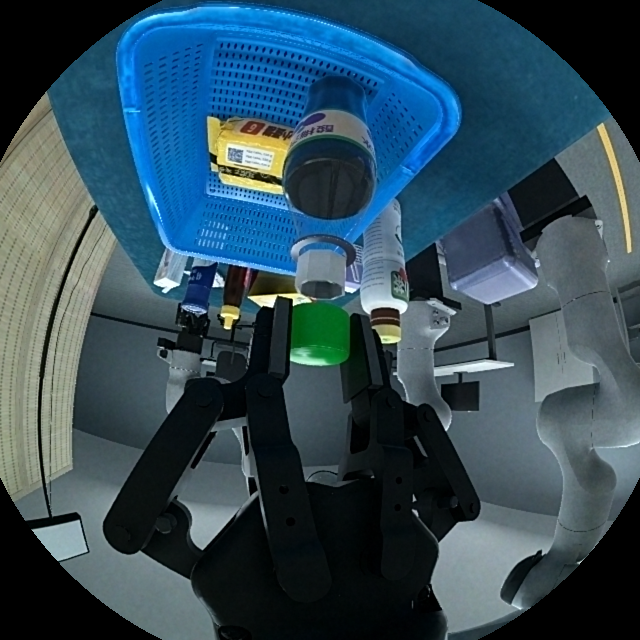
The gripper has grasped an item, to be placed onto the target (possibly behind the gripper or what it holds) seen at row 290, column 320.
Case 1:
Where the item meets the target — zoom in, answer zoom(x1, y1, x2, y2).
zoom(260, 250, 400, 390)
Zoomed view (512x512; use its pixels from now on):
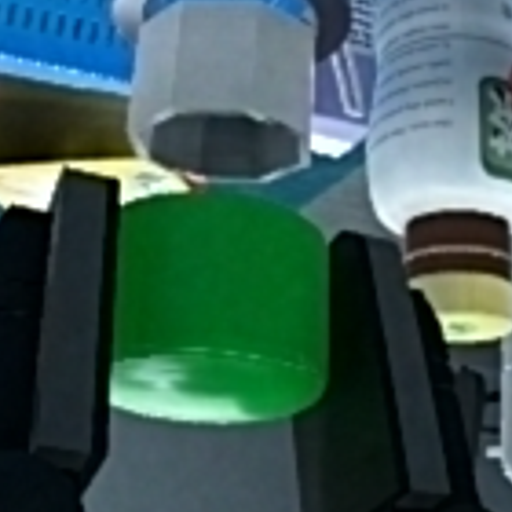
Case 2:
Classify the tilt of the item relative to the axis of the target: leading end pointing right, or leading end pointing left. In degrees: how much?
Left, 1°
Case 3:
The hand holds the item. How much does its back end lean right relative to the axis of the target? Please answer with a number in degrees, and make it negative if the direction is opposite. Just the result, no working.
+1
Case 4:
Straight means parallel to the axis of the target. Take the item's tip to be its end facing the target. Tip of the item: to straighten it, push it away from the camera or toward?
Toward
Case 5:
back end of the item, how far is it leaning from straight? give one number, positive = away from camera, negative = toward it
-9°
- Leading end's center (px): (208, 250)
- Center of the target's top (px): (220, 148)
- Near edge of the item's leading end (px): (213, 191)
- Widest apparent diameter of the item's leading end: 239 px
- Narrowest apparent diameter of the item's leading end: 105 px
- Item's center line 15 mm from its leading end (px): (201, 360)
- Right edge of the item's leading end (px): (327, 258)
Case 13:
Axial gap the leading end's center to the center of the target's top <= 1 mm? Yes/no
No
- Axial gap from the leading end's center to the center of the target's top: 1.36 cm
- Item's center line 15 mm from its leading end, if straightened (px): (199, 365)
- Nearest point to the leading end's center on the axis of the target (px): (212, 246)
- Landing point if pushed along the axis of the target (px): (216, 153)
